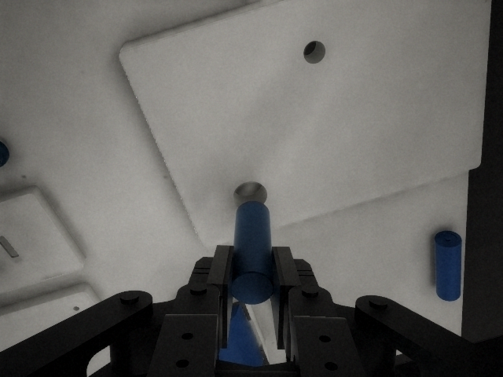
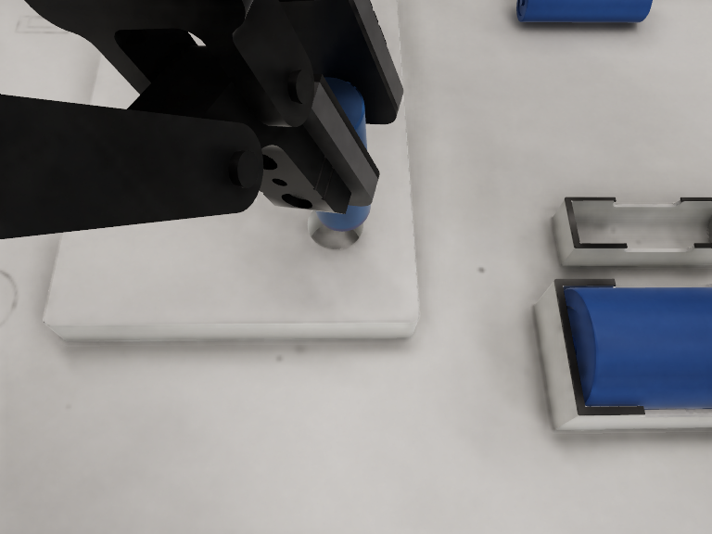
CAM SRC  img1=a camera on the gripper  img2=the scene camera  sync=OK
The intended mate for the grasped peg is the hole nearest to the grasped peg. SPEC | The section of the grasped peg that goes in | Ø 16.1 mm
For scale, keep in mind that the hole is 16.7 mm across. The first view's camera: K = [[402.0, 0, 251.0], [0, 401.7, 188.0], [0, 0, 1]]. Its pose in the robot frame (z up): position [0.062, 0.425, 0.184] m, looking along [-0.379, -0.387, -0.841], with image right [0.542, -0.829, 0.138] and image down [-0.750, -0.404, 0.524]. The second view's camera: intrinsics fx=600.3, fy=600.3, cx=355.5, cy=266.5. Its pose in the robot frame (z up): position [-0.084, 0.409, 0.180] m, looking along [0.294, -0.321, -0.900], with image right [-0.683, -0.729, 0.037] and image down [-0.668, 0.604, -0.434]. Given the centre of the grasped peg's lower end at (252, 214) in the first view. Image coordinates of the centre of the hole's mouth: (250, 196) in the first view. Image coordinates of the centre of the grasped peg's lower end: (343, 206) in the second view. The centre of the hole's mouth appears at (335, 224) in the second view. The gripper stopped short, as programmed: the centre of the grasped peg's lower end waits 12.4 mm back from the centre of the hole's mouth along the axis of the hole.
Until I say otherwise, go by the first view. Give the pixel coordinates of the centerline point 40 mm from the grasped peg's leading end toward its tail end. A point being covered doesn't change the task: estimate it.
(252, 270)

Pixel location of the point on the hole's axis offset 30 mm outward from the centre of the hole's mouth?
(259, 234)

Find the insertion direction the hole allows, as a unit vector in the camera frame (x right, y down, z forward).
[-0.14, -0.52, 0.84]

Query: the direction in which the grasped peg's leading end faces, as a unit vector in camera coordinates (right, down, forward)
[0.01, -0.47, 0.88]

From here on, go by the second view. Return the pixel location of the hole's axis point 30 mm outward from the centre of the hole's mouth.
(336, 167)

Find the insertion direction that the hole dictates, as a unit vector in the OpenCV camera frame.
[-0.04, 0.43, 0.90]

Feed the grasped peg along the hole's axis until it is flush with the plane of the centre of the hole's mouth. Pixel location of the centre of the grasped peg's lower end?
(342, 227)

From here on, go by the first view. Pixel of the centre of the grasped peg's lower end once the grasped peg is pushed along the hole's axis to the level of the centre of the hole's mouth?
(249, 200)

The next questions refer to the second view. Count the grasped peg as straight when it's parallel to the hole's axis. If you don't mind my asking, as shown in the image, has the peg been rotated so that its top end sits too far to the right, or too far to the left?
Its top end sits 6° too far to the left.

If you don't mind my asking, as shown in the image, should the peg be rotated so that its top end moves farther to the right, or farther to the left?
Its top end should move 6° farther to the right.

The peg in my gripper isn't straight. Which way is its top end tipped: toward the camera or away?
Toward the camera.

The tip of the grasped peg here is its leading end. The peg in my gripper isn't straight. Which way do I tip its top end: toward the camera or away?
Away from the camera.
